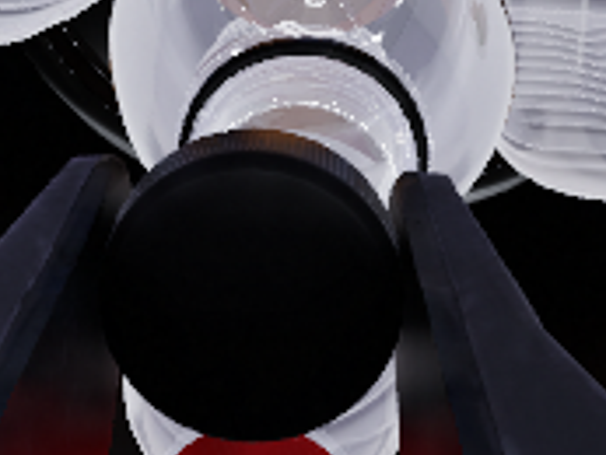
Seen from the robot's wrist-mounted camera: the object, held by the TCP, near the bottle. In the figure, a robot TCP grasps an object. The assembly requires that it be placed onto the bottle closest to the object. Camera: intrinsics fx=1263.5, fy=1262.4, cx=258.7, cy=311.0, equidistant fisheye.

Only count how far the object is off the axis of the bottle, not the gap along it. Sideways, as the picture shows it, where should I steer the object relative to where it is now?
Further right

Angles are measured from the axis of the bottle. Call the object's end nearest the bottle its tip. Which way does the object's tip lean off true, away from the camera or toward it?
Away

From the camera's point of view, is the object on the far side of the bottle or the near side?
The far side

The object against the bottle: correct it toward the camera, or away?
toward the camera

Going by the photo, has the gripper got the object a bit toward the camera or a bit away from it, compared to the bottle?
A bit away from the camera, 2.4 mm.
